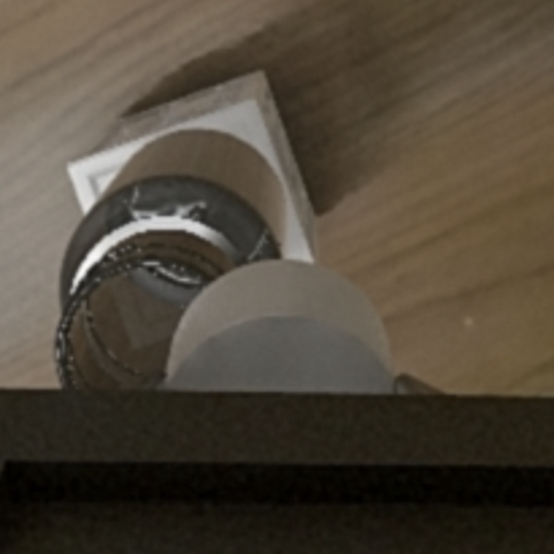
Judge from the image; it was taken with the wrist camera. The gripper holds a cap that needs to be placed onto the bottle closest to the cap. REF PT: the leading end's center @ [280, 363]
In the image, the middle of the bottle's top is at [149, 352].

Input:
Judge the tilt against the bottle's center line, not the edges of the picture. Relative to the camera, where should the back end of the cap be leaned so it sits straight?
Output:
Toward the camera
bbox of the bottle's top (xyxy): [53, 257, 245, 447]
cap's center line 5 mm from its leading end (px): [280, 380]
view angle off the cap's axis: 31°
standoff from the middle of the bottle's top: 4.2 mm
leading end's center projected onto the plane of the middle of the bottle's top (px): [280, 351]
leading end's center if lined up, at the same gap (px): [145, 363]
